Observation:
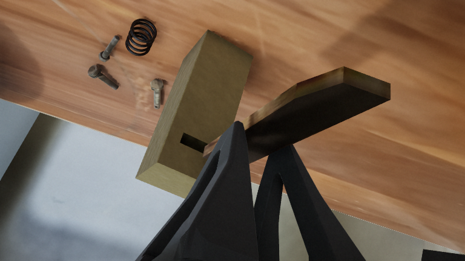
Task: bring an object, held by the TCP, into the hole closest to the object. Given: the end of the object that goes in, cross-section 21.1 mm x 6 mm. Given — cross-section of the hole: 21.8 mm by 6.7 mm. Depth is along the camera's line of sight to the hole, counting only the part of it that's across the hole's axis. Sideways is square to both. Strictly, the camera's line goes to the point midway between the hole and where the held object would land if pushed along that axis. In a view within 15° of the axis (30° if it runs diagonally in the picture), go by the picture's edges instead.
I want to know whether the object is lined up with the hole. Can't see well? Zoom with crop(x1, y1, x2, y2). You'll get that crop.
crop(130, 50, 340, 260)
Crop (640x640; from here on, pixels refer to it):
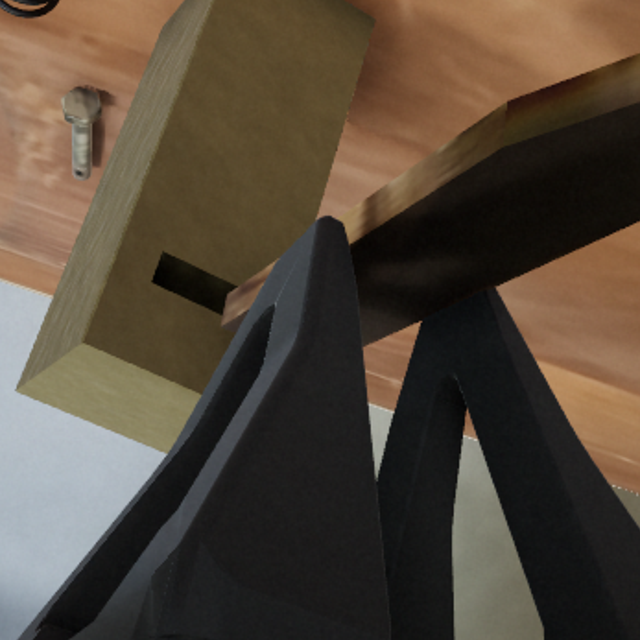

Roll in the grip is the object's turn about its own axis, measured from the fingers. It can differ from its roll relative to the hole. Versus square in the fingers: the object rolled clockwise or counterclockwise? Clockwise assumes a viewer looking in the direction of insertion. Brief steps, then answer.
Across its leading end, its midline runs from x=273, y=346 to x=279, y=314
Square in the fingers, that would run from x=271, y=345 to x=281, y=314
So it's rolled about 6° counterclockwise
Answer: Counterclockwise

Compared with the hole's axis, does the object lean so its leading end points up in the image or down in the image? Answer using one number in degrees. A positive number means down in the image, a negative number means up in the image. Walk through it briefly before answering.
Leading end at x=276, y=330
50 mm back along its center line: x=440, y=239
If it were straight, that would be at x=443, y=243
The difference has a component of 5.2 px up in the image
At about 7.42 px/mm, that's 5.2 / 7.42 = 0.7 mm
Its rear end leans asin(0.7 / 50) = 1° that way, so its leading end points down in the image
Answer: 1

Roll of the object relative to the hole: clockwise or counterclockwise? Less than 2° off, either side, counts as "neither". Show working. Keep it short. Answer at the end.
Across its leading end, its midline runs from x=273, y=346 to x=279, y=314
Matched to the hole, that would run from x=271, y=345 to x=281, y=314
So it's rolled about 6° counterclockwise
Answer: Counterclockwise

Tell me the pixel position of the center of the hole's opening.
x=209, y=291

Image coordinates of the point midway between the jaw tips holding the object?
x=385, y=269

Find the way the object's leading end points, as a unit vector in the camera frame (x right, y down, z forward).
[-0.47, 0.31, 0.83]

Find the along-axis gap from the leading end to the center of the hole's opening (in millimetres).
17.7

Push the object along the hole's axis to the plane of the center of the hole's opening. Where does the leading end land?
x=233, y=352
